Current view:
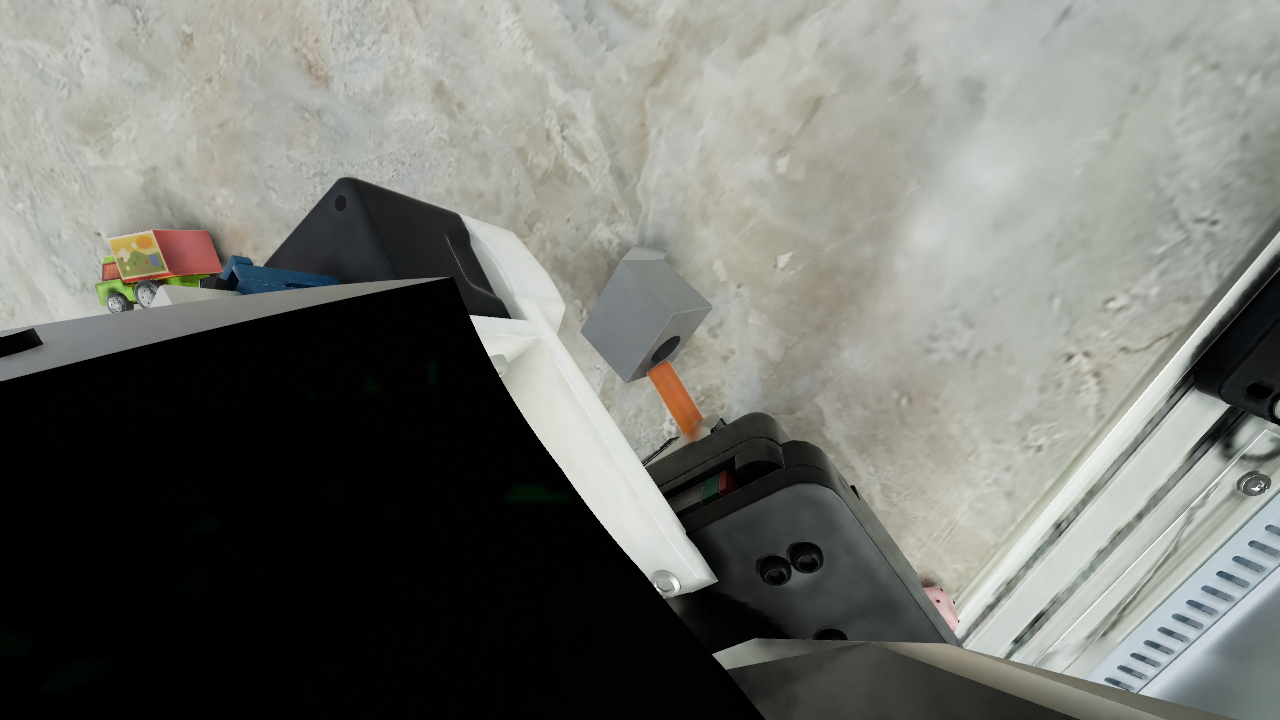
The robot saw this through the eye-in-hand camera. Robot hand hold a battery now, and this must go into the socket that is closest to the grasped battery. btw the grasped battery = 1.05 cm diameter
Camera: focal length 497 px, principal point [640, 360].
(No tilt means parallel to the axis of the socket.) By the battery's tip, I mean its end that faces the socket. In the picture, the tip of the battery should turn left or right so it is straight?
left
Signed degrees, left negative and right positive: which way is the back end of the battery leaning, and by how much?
-12.1°
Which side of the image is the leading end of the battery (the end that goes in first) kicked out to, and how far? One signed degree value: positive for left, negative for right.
-12.1°
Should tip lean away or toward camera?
away
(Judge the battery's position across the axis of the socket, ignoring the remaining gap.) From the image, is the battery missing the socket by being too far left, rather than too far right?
Yes
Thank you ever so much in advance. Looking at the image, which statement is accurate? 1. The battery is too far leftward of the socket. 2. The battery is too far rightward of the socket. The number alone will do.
1
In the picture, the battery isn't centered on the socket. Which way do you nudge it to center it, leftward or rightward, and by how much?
Rightward, 6.9 mm
